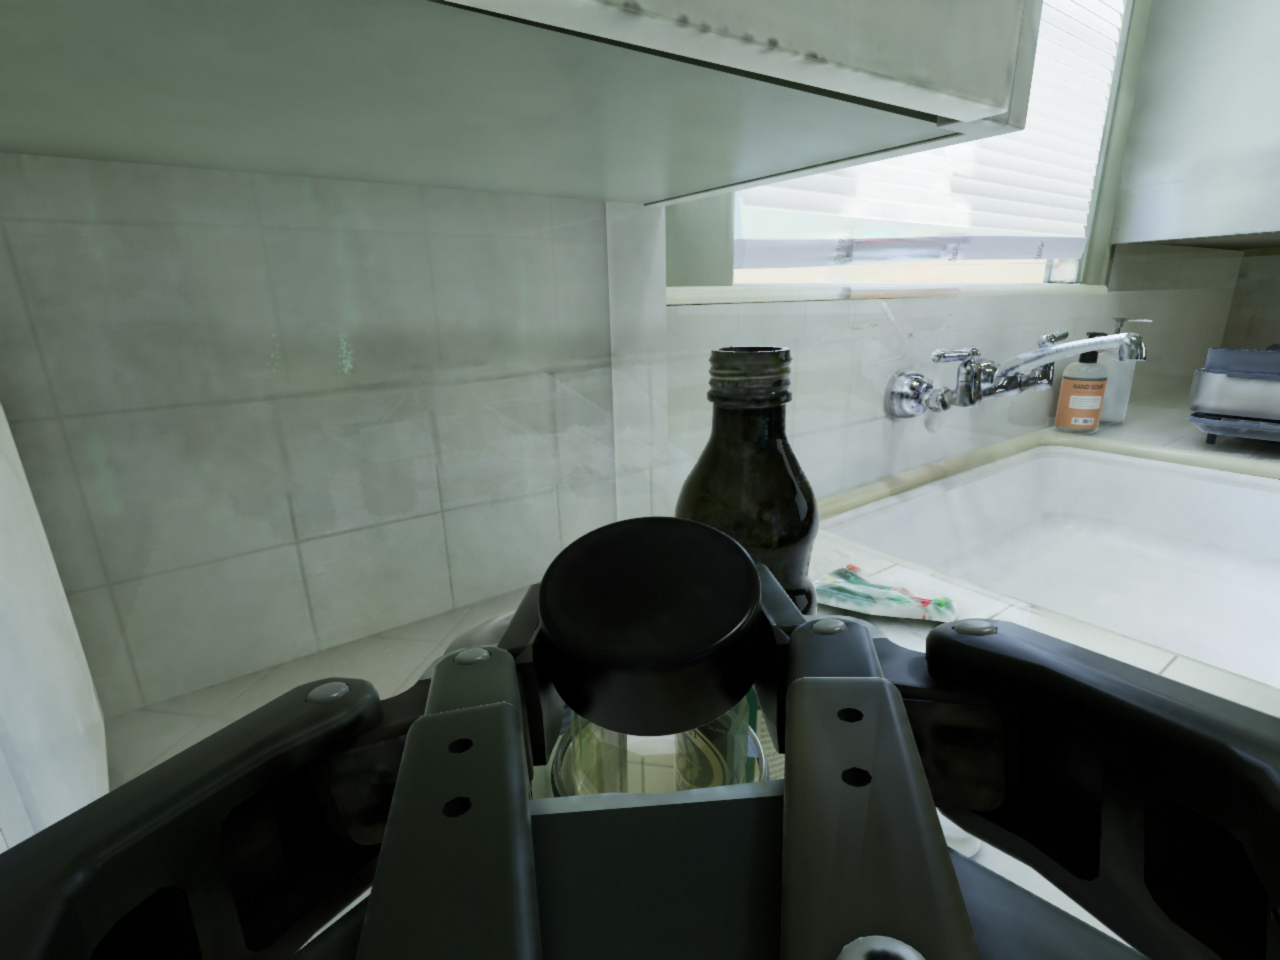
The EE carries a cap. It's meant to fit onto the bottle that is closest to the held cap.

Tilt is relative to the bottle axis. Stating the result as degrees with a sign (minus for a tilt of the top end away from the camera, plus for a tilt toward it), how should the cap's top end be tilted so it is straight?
-15°
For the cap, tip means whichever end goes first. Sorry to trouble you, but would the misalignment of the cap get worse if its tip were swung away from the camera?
Yes
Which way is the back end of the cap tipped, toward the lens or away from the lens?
Toward the lens
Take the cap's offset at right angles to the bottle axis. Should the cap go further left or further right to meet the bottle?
right
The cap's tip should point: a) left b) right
a
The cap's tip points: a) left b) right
b
